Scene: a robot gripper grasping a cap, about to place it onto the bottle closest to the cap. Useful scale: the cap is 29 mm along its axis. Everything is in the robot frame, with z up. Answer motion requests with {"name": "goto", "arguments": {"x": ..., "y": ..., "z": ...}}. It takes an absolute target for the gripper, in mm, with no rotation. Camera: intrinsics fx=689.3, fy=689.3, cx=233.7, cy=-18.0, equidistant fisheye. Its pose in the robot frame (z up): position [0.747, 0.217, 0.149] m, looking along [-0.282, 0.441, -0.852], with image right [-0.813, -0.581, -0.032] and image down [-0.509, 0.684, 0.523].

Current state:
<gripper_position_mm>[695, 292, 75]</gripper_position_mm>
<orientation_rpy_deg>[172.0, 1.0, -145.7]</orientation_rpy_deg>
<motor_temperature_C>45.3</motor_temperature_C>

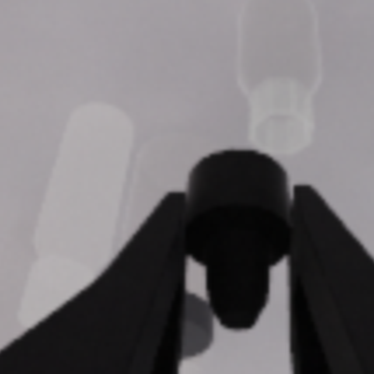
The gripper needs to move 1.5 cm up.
{"name": "goto", "arguments": {"x": 695, "y": 292, "z": 90}}

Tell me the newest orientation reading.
[172.0, 1.0, -145.7]
